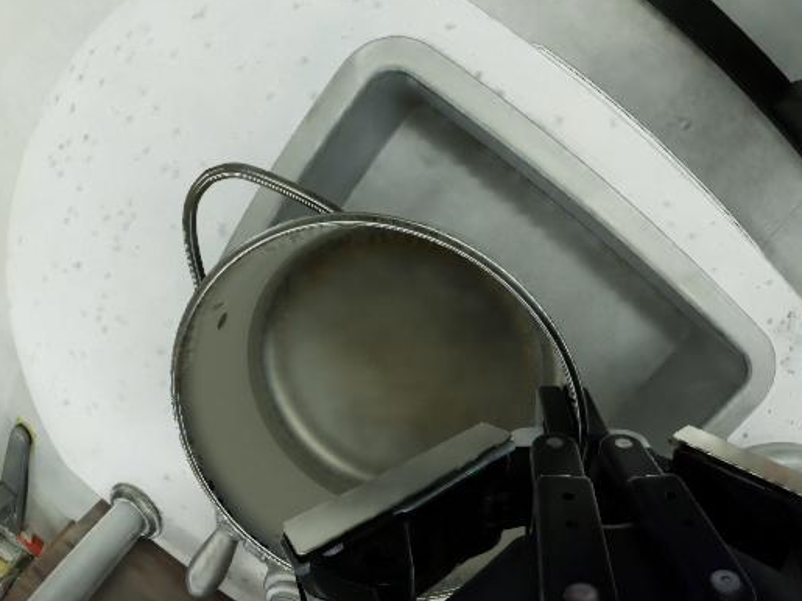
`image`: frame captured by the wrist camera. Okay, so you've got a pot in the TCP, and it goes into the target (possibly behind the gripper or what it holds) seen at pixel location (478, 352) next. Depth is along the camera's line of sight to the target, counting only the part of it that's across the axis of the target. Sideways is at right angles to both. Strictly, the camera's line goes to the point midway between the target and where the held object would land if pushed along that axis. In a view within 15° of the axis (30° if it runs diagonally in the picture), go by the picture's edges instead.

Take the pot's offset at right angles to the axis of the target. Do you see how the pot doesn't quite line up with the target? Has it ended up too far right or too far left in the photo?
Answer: It's ended up too far left.
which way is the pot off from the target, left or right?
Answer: left
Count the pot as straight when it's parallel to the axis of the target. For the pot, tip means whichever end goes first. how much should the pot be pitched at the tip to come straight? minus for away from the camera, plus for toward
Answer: +2°
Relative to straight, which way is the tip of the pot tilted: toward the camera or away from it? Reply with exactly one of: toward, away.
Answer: away
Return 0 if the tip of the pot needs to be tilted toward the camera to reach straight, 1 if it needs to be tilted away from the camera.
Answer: 0
